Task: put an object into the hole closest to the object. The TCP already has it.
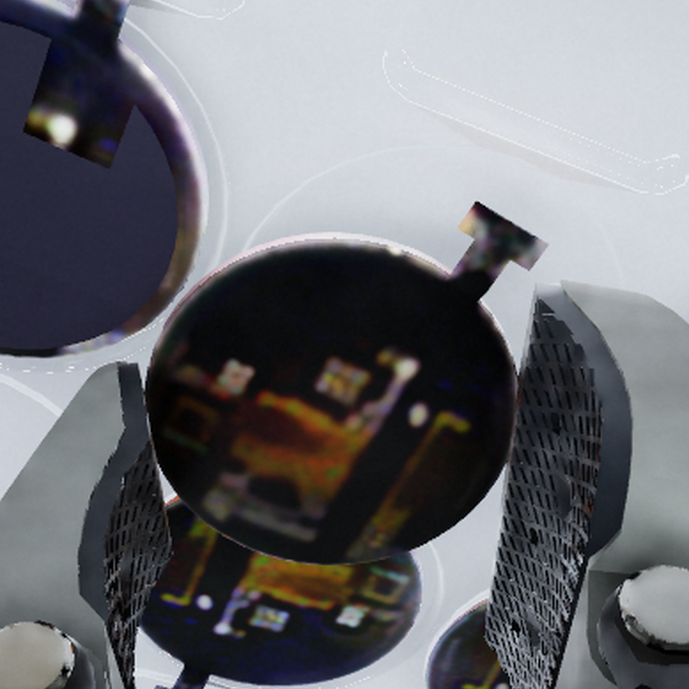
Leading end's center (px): (331, 406)
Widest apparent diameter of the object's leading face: 370 px
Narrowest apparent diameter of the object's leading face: 321 px
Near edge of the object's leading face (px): (321, 230)
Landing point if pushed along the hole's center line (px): (332, 385)
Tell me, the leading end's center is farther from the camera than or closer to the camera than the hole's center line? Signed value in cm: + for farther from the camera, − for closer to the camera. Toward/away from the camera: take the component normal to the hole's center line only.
0.79
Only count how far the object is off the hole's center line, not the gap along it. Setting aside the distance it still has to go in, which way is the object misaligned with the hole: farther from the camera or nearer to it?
Farther
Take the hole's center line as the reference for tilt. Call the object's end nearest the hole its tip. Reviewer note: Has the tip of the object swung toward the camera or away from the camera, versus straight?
The tip has swung 8° away from the camera.
